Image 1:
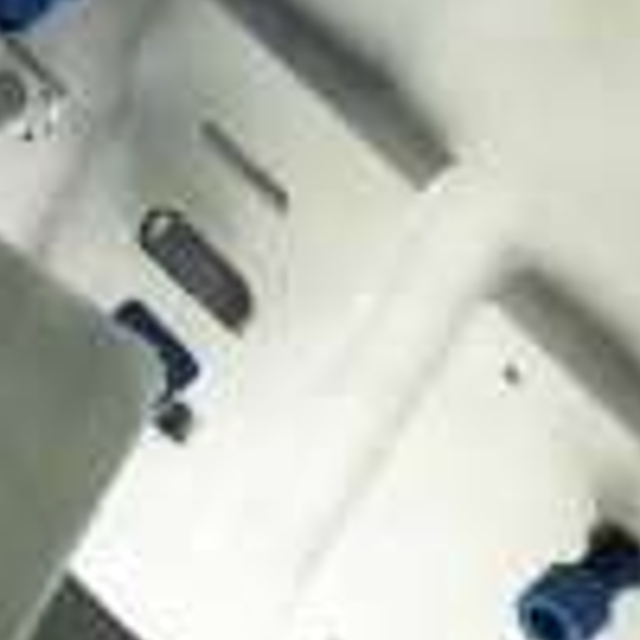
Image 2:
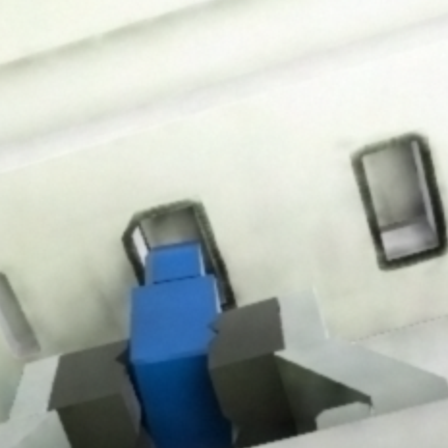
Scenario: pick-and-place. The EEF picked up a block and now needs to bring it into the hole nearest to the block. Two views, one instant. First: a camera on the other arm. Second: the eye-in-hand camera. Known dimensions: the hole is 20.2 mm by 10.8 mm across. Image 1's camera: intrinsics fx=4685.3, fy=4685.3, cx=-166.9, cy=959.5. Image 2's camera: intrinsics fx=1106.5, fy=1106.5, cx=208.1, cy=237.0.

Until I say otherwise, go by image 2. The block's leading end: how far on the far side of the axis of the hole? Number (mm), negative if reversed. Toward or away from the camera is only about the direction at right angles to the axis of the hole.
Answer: -5
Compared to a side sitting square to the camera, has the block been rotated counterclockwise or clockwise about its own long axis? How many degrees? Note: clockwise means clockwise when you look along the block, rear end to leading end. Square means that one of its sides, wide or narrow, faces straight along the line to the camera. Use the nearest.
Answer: counterclockwise, 7°
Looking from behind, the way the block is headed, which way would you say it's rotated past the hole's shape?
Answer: Clockwise.
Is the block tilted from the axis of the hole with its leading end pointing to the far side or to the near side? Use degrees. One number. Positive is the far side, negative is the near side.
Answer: 1
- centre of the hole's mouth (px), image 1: (198,269)
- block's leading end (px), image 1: (160,341)
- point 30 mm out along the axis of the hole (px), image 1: (69,376)
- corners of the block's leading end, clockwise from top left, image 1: (133,292), (205,369), (186,390), (115,314)
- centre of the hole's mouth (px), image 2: (178,265)
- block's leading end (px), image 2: (180,289)
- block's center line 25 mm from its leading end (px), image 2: (186,400)
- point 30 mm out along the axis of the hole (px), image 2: (187,387)
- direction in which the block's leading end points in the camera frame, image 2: [-0.05, -0.53, 0.85]
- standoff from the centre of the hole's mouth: 13 mm
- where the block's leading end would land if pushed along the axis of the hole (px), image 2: (176,240)
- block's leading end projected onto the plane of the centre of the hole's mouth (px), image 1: (217,293)
